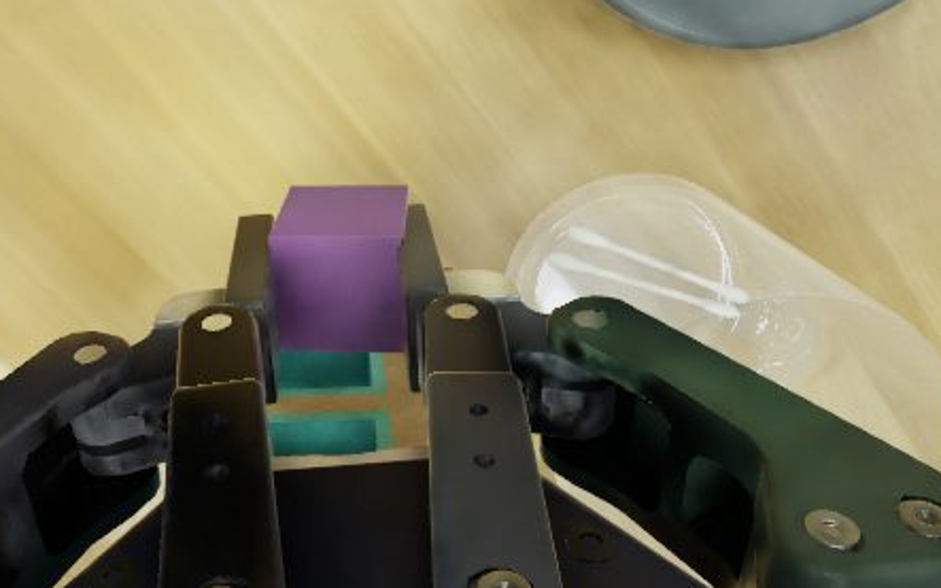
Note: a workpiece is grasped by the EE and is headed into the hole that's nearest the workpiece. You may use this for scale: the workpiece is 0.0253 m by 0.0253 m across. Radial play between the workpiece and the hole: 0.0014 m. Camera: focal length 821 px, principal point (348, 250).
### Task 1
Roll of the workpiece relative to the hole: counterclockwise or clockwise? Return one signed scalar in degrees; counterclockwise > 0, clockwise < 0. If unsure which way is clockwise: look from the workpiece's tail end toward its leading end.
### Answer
-7.5

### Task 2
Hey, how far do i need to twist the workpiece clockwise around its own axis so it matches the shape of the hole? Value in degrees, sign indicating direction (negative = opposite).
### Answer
-7.5

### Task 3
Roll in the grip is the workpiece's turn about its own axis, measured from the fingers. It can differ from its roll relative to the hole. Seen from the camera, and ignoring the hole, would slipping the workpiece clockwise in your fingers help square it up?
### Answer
No

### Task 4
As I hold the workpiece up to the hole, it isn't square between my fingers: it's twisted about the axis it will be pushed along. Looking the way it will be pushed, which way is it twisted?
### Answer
Clockwise

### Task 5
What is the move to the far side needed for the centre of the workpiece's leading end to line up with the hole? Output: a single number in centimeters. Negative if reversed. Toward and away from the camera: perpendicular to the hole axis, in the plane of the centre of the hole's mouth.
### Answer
-0.66

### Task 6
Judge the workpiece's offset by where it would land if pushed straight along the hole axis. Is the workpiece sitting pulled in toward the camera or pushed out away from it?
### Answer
Pushed out away from the camera, 6.6 mm.

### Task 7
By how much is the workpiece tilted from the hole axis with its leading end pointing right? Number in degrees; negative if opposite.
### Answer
+1.1

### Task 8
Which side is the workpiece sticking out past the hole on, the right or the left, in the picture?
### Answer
right

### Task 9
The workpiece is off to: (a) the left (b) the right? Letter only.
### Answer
b

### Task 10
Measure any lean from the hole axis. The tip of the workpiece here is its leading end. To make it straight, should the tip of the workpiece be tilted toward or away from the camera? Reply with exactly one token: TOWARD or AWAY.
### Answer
TOWARD

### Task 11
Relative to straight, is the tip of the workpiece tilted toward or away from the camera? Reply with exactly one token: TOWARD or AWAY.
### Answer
AWAY

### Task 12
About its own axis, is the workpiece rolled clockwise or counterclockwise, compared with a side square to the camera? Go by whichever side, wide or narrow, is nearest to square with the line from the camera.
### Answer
Clockwise

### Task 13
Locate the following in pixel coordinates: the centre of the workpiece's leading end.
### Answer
(348, 319)

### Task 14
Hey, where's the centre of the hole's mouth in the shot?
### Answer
(314, 458)

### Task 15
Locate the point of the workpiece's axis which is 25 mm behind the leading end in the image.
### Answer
(342, 211)

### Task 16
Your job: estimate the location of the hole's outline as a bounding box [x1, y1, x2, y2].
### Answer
[244, 418, 382, 504]

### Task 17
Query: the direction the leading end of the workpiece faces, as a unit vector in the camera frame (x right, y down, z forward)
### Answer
[0.05, 0.89, 0.45]

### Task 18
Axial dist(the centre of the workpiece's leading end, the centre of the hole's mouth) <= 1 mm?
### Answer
No

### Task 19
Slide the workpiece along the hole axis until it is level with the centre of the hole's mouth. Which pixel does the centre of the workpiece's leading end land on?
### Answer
(352, 438)
